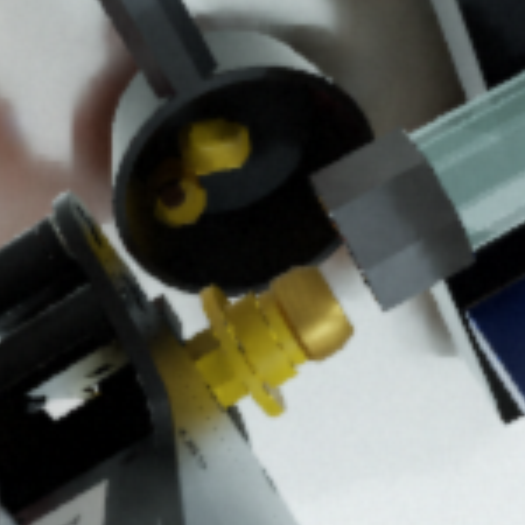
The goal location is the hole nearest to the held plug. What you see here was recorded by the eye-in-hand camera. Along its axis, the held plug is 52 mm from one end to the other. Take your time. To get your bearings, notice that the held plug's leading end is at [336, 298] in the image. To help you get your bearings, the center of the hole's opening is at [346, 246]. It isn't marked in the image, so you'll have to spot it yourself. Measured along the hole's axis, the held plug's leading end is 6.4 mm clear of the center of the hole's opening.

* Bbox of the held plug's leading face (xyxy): [315, 261, 357, 334]
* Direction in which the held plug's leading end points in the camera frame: [0.87, -0.50, -0.02]
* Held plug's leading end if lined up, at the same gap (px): [316, 262]
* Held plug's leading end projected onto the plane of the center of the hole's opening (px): [365, 281]
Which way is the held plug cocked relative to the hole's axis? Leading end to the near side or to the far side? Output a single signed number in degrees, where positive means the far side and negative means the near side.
+1
